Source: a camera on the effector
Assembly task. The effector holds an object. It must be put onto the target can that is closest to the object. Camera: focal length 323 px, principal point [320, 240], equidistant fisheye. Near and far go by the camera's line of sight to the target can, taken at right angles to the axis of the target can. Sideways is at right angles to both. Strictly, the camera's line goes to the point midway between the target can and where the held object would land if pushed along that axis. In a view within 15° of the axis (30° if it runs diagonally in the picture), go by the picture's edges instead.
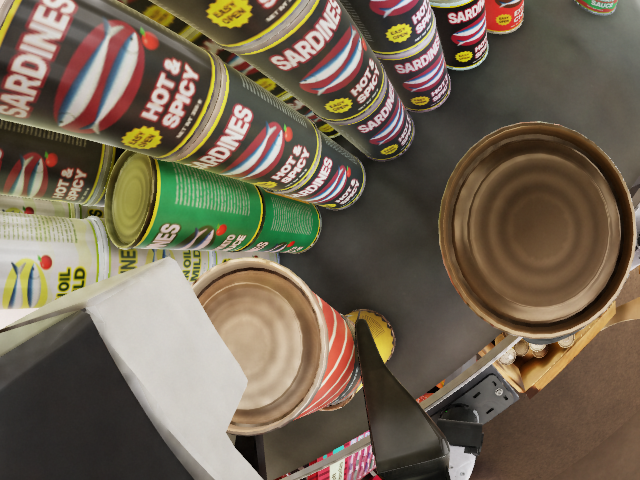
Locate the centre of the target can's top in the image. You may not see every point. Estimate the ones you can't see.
[316, 372]

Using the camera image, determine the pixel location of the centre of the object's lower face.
[318, 358]

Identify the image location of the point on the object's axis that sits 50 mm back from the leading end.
[284, 352]

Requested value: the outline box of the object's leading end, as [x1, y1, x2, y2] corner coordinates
[272, 309, 368, 406]

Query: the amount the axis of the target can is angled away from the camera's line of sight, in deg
34°

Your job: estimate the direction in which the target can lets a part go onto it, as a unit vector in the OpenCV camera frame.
[0.46, 0.05, 0.89]

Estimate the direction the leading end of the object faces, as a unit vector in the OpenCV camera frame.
[0.27, 0.38, 0.89]

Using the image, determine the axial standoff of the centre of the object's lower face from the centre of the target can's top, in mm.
19.1 mm

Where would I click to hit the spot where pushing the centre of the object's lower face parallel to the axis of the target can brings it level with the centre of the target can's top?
[333, 349]

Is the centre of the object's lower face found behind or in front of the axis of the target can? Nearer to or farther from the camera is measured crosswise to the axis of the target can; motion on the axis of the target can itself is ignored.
in front

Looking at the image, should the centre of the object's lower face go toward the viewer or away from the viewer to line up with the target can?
away

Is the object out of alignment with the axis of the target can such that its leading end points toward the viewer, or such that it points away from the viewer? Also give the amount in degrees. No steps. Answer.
away, 20°

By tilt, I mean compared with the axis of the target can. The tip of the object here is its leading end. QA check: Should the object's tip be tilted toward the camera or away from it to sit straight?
The tip should be tilted 20° toward the camera.

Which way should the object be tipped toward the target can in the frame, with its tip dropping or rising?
rising

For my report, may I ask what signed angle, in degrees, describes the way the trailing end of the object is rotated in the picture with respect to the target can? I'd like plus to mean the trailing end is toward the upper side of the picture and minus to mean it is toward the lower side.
+9°

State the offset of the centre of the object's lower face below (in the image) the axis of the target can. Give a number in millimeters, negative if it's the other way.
-6.5
